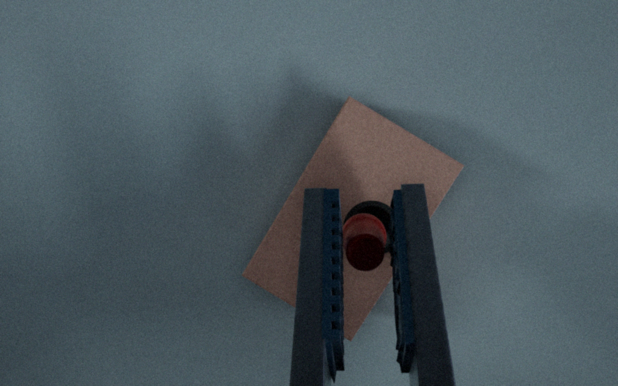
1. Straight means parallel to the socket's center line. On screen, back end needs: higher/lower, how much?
Lower, 2°

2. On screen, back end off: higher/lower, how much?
Higher, 2°

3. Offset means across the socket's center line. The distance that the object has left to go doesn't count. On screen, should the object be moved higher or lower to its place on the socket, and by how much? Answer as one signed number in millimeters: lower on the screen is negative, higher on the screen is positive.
+1 mm

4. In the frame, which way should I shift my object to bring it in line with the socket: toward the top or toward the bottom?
top

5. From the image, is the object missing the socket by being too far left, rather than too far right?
Yes
